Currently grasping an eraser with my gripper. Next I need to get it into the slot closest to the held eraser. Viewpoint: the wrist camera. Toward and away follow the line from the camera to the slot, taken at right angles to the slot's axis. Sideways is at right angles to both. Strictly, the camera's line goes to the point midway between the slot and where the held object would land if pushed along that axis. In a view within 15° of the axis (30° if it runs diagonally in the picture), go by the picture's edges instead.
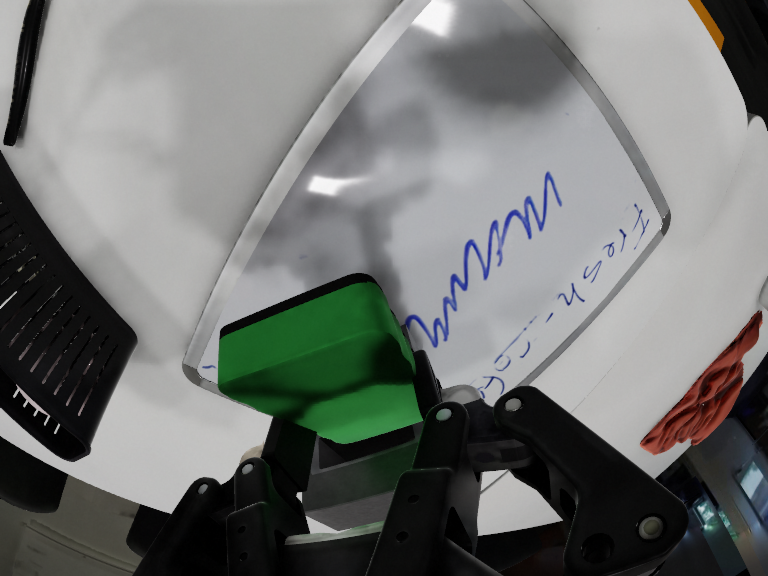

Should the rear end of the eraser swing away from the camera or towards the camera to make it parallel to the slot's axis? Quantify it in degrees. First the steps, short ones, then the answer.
If it were straight, the eraser would be seen about 40° from end-on
It's seen about 20° from end-on
Its rear end leans 40 - 20 = 20° towards the camera, so its leading end points away from the camera
So: Away, 20°
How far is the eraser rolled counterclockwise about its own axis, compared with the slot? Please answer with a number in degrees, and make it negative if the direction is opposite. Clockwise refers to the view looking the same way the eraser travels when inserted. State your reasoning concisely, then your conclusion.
Across its leading end, its midline runs from x=344, y=427 to x=430, y=399
Matched to the slot, that would run from x=344, y=428 to x=430, y=399
So it's rolled about 1° clockwise
So: -1
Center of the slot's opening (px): x=363, y=439
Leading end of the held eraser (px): x=386, y=414
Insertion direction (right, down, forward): [0.41, 0.75, 0.52]
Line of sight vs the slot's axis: 40°
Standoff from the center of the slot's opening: 9.9 mm
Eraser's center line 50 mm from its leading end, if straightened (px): x=340, y=356
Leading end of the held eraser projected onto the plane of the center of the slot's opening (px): x=393, y=423
